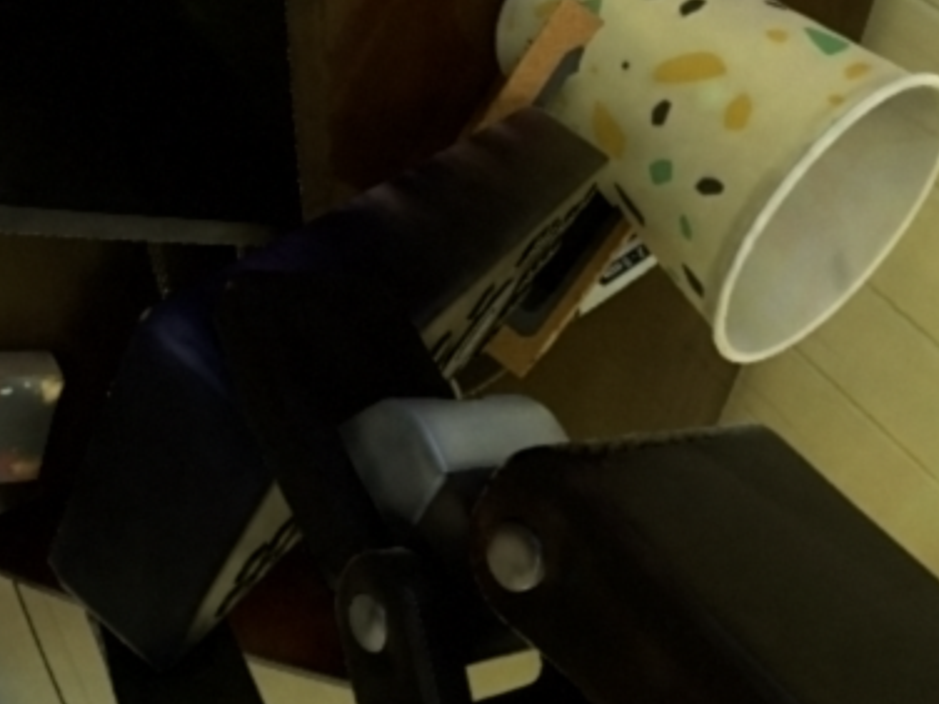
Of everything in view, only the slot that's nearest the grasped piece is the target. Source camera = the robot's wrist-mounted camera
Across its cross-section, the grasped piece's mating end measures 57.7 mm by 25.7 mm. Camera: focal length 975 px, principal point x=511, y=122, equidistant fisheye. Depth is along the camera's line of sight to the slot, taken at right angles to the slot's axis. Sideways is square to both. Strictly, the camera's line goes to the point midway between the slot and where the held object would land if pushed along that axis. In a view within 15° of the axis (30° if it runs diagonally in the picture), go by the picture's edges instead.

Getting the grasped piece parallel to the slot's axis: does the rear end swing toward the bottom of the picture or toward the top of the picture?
up
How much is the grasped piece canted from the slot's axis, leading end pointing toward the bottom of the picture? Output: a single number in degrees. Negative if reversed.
-4.4
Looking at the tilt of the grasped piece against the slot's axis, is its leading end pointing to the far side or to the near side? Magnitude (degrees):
near side, 5.2°
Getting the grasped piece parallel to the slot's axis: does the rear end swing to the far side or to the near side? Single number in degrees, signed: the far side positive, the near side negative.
-5.2
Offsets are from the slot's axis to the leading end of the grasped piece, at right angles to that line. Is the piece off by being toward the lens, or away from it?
Away from the lens, 4.7 mm.
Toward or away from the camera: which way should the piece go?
Toward the camera
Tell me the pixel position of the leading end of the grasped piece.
x=516, y=219
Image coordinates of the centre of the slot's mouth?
x=553, y=194
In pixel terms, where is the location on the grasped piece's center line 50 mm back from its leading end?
x=433, y=288
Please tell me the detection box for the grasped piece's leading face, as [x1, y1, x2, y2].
[429, 103, 613, 325]
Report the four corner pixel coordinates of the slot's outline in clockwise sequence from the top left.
x=572, y=64, x=667, y=132, x=534, y=317, x=447, y=250
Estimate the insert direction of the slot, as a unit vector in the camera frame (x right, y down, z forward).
[0.30, -0.08, 0.95]
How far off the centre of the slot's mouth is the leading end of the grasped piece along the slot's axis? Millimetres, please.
20.8 mm
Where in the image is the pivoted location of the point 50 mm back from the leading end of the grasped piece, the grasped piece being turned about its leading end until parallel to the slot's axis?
x=441, y=262
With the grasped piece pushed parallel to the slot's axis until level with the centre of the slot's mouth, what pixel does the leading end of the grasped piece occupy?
x=540, y=205
